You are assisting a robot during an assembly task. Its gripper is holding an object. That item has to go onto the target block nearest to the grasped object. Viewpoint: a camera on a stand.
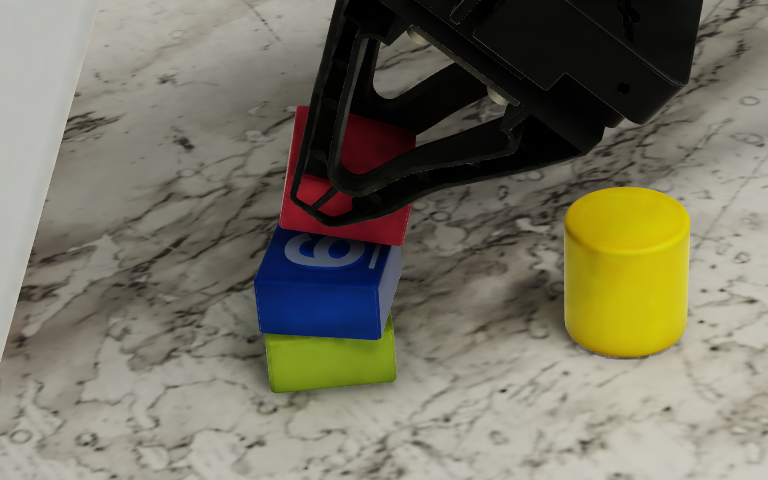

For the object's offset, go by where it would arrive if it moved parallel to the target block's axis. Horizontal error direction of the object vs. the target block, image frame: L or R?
R

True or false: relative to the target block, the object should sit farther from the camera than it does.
False

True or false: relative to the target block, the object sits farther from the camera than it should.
True

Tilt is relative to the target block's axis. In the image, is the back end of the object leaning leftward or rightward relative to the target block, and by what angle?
Rightward, 12°

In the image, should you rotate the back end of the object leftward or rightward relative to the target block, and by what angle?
Leftward, 12°

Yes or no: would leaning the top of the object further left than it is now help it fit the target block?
yes

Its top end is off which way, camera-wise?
Toward the camera.

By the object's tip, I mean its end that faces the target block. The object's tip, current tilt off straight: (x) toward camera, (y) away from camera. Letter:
y

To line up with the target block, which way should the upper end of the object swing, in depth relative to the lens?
Away from the lens

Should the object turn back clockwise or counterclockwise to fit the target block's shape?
clockwise

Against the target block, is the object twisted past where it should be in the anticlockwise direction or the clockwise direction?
anticlockwise

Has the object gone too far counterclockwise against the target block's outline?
Yes

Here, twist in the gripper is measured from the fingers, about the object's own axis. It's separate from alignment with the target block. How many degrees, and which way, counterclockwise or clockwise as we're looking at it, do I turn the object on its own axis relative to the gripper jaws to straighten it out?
10 degrees clockwise

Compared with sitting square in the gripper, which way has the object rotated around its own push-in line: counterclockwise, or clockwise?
It has rotated counterclockwise, by 10 degrees.
